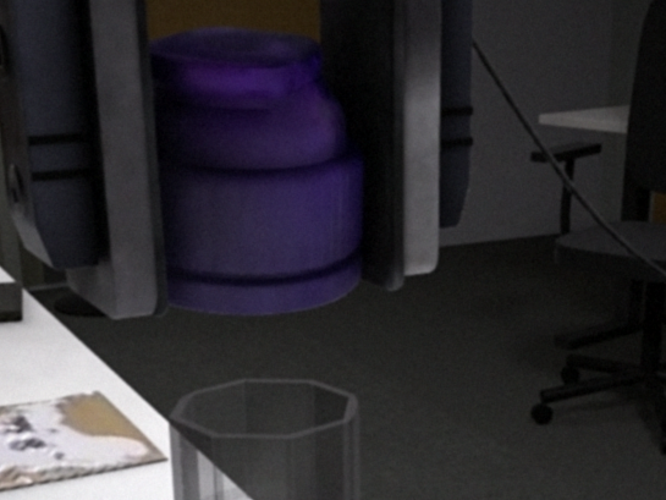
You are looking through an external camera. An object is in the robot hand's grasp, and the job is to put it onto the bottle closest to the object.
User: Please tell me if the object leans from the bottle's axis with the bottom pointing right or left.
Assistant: Left
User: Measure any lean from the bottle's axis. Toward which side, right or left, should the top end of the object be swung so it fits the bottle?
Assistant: left
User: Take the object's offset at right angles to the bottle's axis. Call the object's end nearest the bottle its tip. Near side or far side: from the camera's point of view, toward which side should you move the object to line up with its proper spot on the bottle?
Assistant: Far side
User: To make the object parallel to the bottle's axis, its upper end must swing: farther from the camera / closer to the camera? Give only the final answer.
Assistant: Farther
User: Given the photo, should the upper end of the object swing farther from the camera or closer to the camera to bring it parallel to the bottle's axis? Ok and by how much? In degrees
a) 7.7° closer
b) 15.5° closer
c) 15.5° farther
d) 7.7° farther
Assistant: d
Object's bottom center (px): [238, 269]
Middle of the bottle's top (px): [265, 405]
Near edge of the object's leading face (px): [238, 317]
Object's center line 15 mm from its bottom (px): [239, 155]
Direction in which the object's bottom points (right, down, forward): [-0.05, 0.87, 0.49]
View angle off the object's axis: 69.7°
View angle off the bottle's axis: 71.1°
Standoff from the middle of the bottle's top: 19.5 mm
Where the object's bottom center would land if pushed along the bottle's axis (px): [244, 410]
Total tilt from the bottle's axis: 8.2°
